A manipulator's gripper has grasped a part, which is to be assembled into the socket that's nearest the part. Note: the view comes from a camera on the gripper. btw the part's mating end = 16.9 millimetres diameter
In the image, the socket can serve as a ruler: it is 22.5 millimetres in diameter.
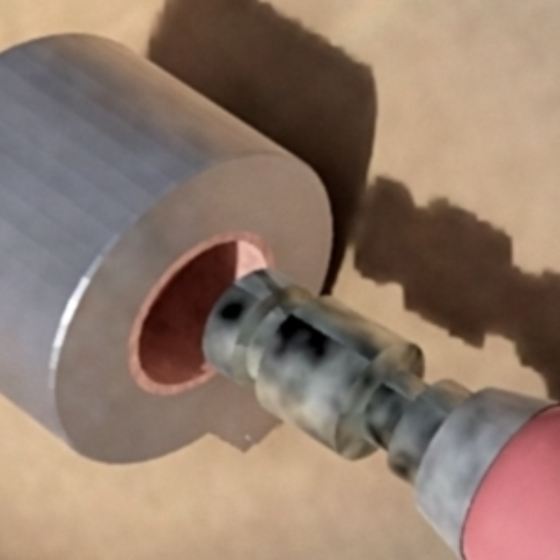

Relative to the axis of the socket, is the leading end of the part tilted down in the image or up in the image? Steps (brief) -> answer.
Leading end at (240, 316)
30 mm back along its center line: (418, 424)
If it were straight, that would be at (413, 437)
The difference has a component of 13.8 px up in the image
At about 8.05 px/mm, that's 13.8 / 8.05 = 1.7 mm
Its tail end leans asin(1.7 / 30) = 3° that way, so its leading end points down in the image
So: Down

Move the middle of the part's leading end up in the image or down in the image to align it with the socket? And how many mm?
Down, 2.5 mm

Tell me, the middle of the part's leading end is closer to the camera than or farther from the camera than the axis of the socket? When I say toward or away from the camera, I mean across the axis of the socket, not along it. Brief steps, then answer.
Leading end at (240, 316), socket at (204, 314)
Gap along the axis ≈ 7.2 mm
Pushed straight in, it lands at (201, 288)
Its miss has a component of 18.4 px closer to the camera
Scale that way ≈ 4.29 px/mm
Offset = 18.4 / 4.29 = 4.3 mm
So: Closer

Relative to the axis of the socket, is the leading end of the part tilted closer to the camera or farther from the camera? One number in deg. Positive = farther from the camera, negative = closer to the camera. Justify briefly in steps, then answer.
If it were straight, the part would be seen about 58° from end-on
It's seen about 56° from end-on
Its tail end leans 58 - 56 = 2° closer to the camera, so its leading end points farther from the camera
So: 2

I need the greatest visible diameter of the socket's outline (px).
169 px

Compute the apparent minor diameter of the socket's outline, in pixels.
94 px

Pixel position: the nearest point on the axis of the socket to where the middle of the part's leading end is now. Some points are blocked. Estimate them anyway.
(243, 341)
